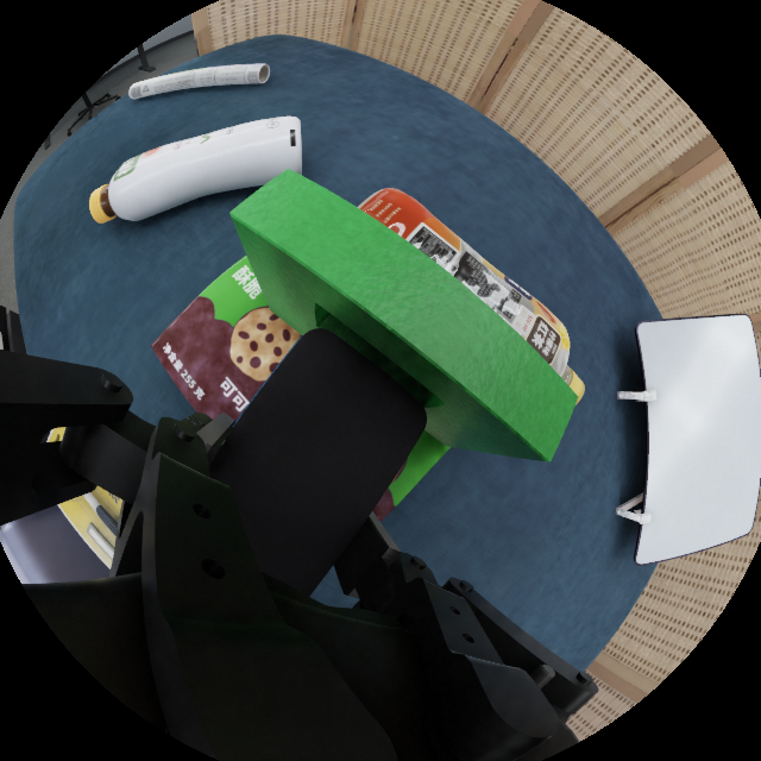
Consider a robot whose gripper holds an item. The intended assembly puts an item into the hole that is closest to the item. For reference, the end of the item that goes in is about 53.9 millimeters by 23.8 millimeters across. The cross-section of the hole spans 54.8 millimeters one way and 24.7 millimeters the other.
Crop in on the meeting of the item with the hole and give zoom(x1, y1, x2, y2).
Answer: zoom(110, 170, 550, 610)
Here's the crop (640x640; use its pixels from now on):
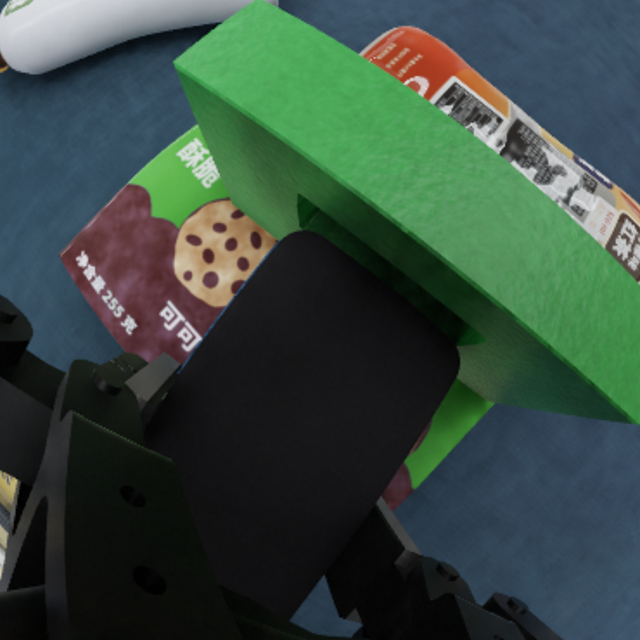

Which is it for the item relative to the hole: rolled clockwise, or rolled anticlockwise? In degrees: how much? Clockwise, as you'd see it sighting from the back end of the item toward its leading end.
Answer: Clockwise, 13°

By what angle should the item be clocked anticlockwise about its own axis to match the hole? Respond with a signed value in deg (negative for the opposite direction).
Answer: 13

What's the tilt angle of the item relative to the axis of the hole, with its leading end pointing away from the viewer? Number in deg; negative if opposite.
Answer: 1

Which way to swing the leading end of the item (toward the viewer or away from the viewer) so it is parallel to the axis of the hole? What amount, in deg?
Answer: Toward, 1°

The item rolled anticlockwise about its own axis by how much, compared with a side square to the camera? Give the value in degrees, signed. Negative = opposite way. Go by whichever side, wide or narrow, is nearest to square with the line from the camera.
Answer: -15

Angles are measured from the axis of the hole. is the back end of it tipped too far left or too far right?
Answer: right

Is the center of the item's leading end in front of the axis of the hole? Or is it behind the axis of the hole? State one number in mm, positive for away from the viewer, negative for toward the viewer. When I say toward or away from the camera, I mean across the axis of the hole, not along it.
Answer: 3.4

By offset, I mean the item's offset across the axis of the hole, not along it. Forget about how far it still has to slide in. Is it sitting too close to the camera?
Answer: No
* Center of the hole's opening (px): (384, 277)
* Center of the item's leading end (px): (378, 288)
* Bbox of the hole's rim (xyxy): [295, 190, 490, 347]
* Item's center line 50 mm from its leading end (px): (262, 456)
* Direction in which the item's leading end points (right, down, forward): [0.55, -0.80, 0.24]
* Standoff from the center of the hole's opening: 2.4 mm
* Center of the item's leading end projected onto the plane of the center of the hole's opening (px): (383, 281)
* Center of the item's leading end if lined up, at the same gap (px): (378, 285)
